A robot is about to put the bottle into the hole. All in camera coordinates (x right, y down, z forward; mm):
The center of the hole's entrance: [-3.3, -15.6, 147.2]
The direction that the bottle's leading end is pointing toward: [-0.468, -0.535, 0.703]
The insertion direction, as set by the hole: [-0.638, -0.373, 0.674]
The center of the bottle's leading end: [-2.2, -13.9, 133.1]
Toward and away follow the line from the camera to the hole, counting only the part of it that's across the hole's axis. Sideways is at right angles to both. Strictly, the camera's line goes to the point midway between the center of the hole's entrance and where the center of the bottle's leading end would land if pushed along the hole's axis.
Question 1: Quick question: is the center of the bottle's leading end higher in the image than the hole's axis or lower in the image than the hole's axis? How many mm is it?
0.2 mm higher
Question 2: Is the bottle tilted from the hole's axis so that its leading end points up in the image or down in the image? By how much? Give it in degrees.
13 deg up
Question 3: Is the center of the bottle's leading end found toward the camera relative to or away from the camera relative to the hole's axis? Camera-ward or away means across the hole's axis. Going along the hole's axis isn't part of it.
toward
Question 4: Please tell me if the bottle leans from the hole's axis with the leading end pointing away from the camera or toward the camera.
away
